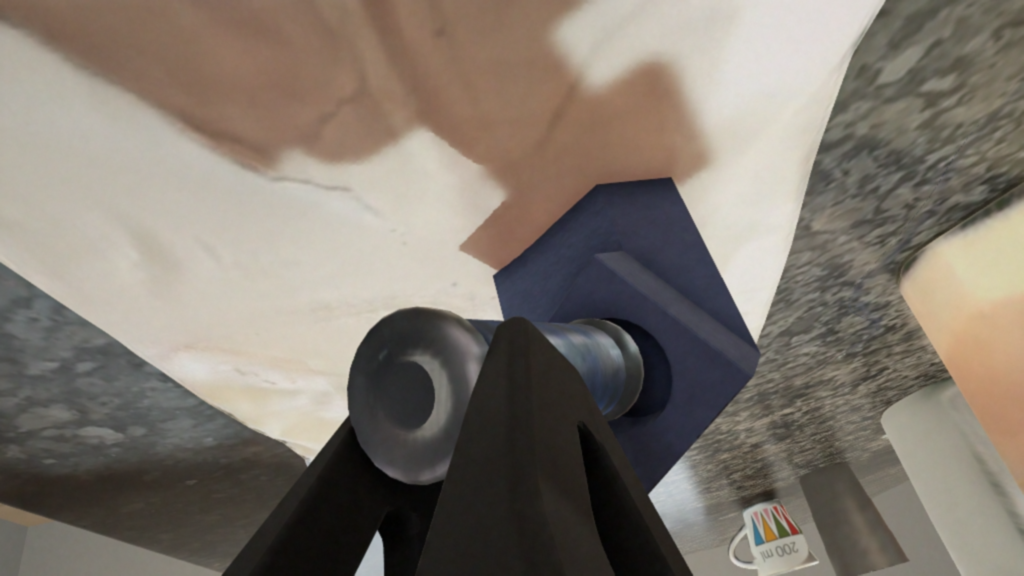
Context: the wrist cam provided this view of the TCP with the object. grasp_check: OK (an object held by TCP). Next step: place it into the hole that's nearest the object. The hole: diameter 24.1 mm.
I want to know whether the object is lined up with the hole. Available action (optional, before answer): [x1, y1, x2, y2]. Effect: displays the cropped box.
[390, 186, 780, 576]
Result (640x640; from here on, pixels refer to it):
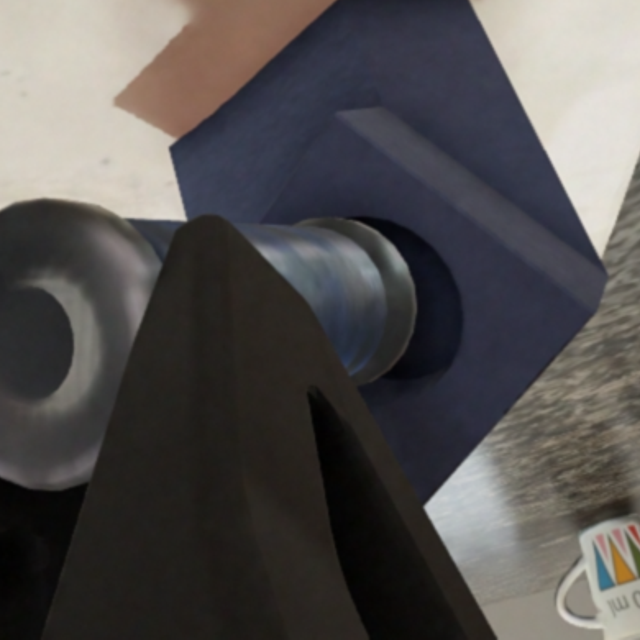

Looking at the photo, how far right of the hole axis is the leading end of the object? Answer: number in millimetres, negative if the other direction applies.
-2.2

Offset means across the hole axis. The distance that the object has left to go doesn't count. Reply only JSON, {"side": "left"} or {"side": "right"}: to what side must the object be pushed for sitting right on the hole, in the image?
{"side": "right"}

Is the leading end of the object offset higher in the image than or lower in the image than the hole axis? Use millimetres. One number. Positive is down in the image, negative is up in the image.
-2.0

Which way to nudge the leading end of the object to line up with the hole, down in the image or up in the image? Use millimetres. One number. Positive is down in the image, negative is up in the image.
2.0

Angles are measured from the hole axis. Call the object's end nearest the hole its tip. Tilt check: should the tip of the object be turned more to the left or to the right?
left

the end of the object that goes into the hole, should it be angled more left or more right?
left

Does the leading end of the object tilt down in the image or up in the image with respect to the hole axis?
down

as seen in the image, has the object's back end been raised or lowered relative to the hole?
it's been raised.
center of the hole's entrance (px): [365, 311]
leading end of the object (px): [337, 302]
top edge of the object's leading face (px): [343, 218]
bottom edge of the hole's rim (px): [363, 405]
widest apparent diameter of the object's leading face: 170 px
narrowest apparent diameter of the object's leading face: 156 px
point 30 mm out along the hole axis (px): [277, 378]
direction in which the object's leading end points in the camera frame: [0.49, 0.07, 0.87]
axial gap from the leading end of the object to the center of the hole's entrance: 4.8 mm
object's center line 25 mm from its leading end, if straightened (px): [258, 355]
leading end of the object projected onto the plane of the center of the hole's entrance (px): [348, 294]
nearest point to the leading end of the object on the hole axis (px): [354, 320]
